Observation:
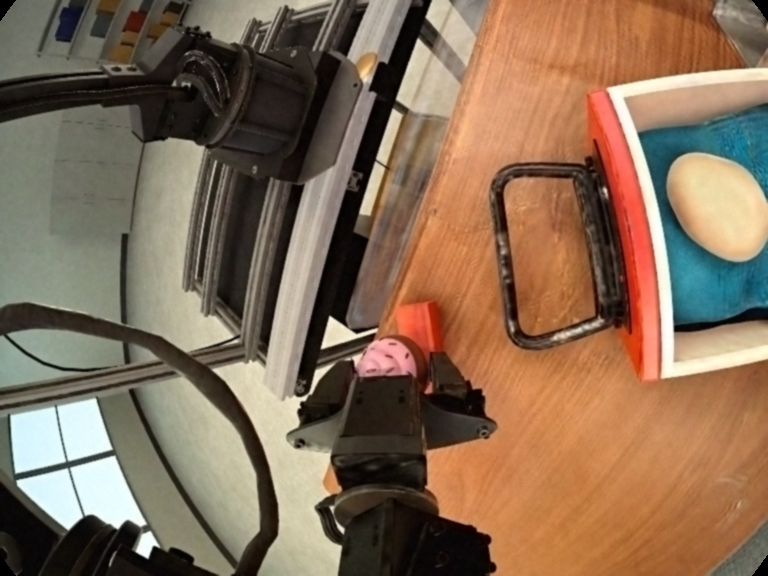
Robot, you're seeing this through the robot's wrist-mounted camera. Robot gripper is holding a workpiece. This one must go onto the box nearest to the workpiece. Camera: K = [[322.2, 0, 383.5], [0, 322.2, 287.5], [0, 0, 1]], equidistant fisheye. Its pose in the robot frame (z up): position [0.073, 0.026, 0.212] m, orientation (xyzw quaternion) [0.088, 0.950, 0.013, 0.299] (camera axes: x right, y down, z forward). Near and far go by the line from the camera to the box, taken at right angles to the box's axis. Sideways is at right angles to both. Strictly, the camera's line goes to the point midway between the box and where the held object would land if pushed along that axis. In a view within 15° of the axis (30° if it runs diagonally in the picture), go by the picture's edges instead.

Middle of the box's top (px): (420, 367)
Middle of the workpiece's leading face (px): (413, 375)
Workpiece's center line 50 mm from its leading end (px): (365, 369)
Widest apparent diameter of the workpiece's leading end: 44 px
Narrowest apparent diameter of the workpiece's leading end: 37 px
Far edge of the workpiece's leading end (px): (397, 384)
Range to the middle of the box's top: 23.6 cm
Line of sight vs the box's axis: 33.4°
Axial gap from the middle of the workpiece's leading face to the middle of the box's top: 11 mm
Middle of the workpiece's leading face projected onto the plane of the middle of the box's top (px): (421, 370)
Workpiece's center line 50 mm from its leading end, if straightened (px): (370, 400)
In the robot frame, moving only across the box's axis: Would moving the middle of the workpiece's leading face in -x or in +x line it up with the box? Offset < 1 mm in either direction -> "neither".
neither
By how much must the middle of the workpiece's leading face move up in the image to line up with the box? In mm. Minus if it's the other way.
2
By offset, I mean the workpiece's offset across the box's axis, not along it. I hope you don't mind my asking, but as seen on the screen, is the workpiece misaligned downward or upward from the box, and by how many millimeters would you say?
Downward, 2 mm
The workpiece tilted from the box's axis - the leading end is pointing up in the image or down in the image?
Down
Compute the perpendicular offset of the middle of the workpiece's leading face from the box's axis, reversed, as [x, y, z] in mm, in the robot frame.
[0.1, -2.5, 0.0]
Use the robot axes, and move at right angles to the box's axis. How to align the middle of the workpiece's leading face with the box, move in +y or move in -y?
-y
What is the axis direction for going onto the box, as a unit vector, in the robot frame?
[0.00, 0.00, -1.00]
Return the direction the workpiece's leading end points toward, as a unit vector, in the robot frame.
[-0.04, 0.36, -0.93]
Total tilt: 21.5°
